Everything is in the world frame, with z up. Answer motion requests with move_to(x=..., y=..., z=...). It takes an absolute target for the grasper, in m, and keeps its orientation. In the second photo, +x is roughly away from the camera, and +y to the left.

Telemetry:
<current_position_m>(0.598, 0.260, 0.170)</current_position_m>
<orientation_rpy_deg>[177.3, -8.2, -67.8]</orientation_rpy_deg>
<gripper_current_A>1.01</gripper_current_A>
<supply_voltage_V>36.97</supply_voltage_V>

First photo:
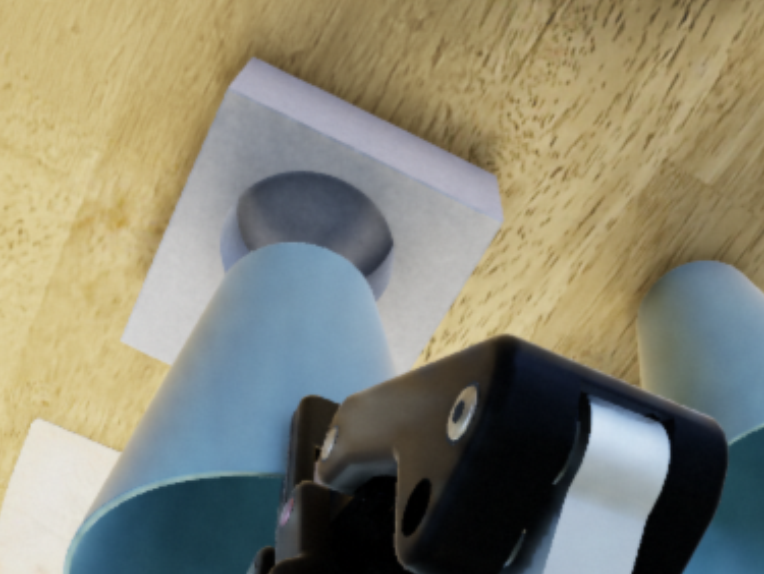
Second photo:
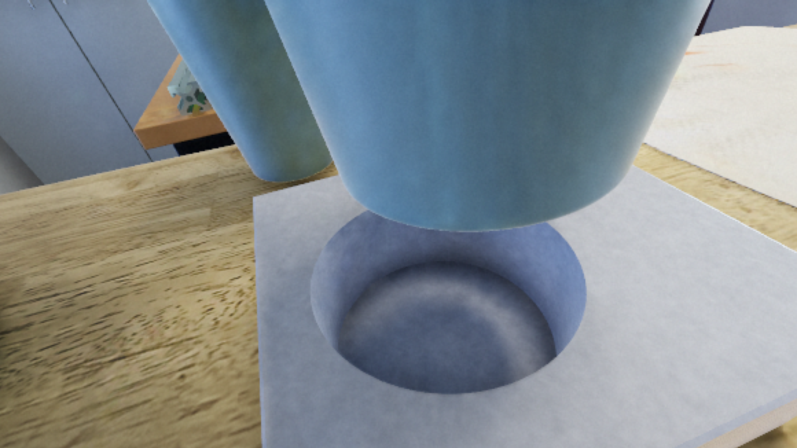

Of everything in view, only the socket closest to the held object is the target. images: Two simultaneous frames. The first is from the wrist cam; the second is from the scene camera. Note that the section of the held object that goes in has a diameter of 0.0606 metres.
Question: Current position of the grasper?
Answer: (0.598, 0.260, 0.170)
